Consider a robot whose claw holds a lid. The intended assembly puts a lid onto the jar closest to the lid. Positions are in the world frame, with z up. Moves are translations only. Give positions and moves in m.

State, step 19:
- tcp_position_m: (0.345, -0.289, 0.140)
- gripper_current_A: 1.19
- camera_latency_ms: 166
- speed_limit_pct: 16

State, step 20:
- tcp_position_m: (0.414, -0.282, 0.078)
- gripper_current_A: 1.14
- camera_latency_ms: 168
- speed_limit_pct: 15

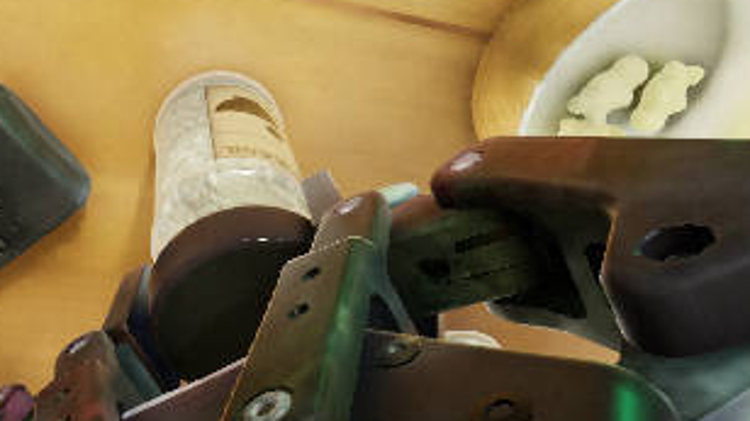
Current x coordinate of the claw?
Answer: 0.414
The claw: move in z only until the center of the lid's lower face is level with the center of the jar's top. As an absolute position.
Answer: (0.414, -0.282, 0.056)
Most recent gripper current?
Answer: 1.14 A
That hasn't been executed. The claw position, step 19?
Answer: (0.345, -0.289, 0.140)
